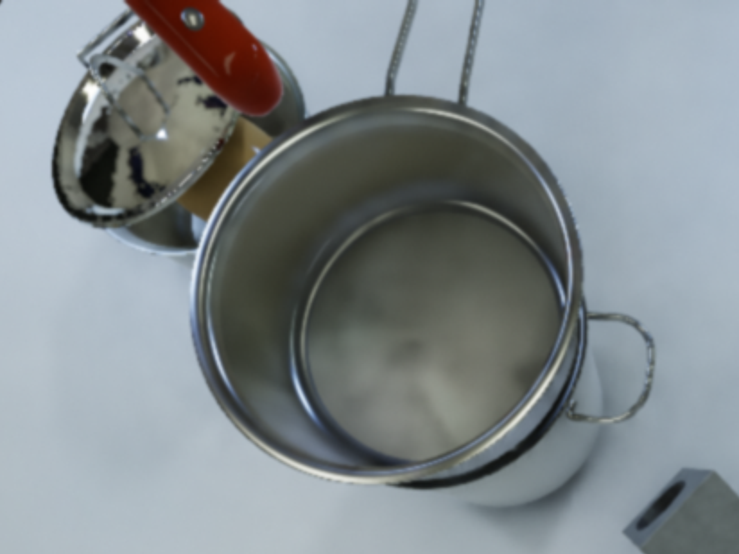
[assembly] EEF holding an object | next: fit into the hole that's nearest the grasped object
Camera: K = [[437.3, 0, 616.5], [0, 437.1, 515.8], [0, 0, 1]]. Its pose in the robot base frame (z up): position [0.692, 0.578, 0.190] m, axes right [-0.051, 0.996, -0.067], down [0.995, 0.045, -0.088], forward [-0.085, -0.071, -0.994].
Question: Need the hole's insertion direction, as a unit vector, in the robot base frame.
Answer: [0.62, 0.72, -0.31]

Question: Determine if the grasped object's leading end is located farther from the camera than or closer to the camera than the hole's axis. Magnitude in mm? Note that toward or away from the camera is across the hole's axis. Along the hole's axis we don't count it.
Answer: Unclear from this view: probably between 1.0 mm farther and 12.0 mm farther. A closer look or another angle would help.

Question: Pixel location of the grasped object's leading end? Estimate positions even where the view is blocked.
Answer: (270,102)

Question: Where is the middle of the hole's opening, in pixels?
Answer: (660,505)

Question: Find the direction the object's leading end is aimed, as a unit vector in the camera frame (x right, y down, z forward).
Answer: [0.71, 0.68, 0.20]

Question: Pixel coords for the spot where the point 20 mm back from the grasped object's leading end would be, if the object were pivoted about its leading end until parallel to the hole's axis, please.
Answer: (202,34)

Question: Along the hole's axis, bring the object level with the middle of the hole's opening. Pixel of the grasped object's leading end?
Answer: (665,496)
